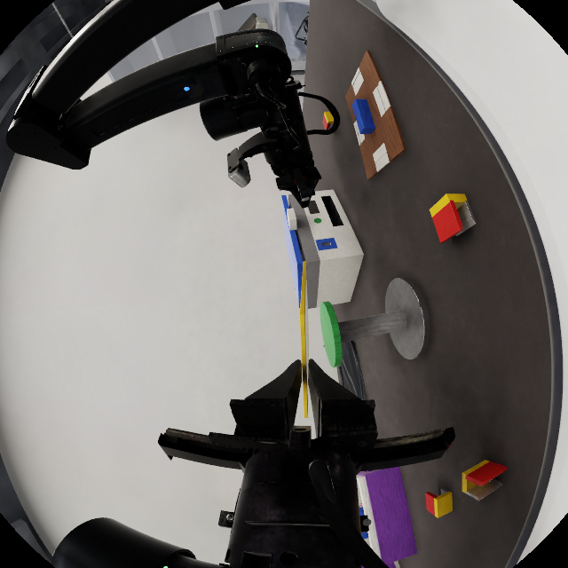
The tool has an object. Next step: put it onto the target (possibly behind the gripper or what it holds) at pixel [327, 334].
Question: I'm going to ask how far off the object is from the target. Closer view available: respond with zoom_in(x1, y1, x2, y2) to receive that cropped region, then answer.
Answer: zoom_in(200, 210, 430, 440)
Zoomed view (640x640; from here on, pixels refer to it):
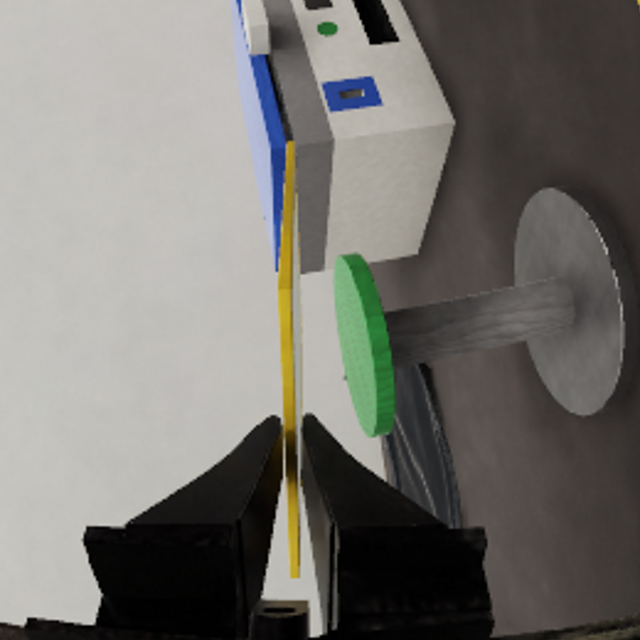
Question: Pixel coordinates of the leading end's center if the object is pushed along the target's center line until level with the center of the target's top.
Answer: (356, 322)
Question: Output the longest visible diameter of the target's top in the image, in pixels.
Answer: 184 px
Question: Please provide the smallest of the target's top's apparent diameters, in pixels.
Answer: 30 px
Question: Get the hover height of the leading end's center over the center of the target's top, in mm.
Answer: 21.5 mm
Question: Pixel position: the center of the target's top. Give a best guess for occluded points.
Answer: (353, 346)
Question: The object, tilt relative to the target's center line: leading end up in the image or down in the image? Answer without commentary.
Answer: down
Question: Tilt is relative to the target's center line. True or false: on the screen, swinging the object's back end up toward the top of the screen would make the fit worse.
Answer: True
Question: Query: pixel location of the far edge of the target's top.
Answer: (340, 347)
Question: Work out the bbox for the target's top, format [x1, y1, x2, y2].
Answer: [333, 257, 376, 438]
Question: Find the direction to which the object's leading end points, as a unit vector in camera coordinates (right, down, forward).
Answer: [0.99, -0.04, -0.11]
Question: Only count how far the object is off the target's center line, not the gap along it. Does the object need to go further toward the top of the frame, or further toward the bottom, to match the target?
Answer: Further toward the bottom
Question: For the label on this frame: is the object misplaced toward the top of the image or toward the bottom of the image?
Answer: Top
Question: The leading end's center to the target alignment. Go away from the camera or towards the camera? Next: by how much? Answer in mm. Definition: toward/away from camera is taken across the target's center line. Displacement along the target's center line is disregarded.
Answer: Can't tell exactly from this view: somewhere between 1.0 mm towards and 24.0 mm away. A closer look or another angle would help.
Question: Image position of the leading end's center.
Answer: (298, 332)
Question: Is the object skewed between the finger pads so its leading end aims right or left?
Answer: right
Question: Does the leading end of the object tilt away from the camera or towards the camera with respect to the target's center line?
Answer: towards
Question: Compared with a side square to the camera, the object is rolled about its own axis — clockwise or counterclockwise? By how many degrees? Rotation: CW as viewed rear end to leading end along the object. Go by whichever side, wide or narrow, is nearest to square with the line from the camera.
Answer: clockwise, 30°
